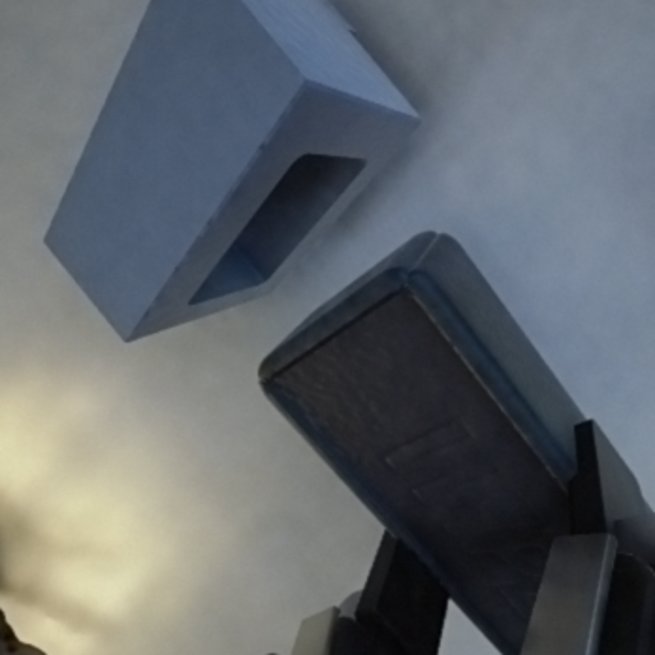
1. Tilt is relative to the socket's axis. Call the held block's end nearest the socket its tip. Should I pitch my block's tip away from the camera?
Yes.
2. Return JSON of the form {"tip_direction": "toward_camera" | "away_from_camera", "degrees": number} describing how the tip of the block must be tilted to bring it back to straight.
{"tip_direction": "away_from_camera", "degrees": 13.3}
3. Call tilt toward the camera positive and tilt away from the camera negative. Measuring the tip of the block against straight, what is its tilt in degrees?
+13.3°
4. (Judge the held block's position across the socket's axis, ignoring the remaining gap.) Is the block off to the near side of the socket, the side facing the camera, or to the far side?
near
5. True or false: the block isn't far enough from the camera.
True
